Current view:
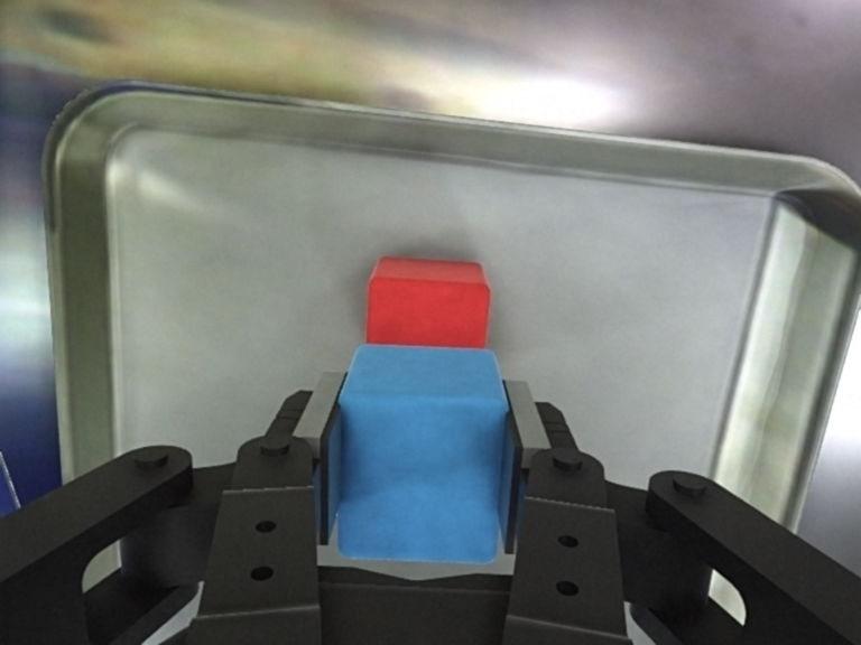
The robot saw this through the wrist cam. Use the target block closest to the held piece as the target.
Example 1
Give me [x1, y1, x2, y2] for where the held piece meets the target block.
[260, 200, 570, 510]
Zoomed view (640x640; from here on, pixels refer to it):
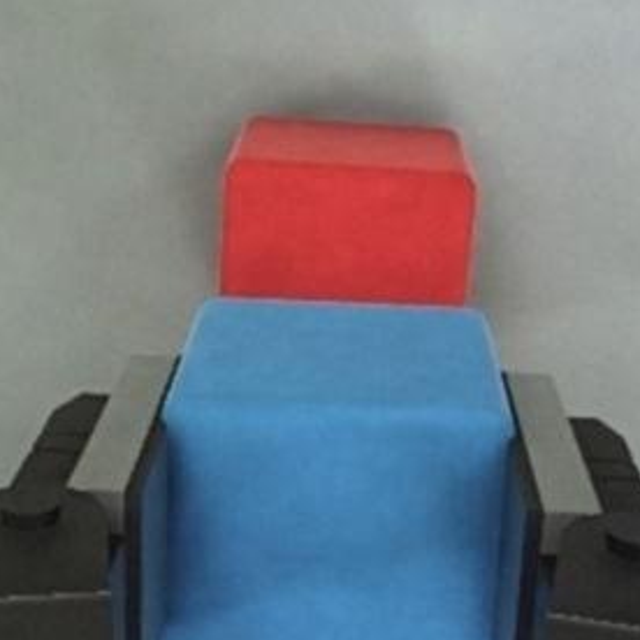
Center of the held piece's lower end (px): [338, 444]
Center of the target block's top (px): [342, 305]
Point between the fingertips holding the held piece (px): [337, 466]
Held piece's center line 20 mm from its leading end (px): [334, 520]
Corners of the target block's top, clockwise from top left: [226, 164], [476, 181], [452, 437], [215, 422]
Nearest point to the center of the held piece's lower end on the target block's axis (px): [339, 389]
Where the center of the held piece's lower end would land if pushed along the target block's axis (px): [341, 352]
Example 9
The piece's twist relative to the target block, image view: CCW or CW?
CCW
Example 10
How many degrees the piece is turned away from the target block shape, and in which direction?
2° counterclockwise
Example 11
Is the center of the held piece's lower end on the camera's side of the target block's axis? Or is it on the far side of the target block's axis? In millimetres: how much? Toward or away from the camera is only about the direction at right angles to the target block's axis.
7.3 mm to the far side
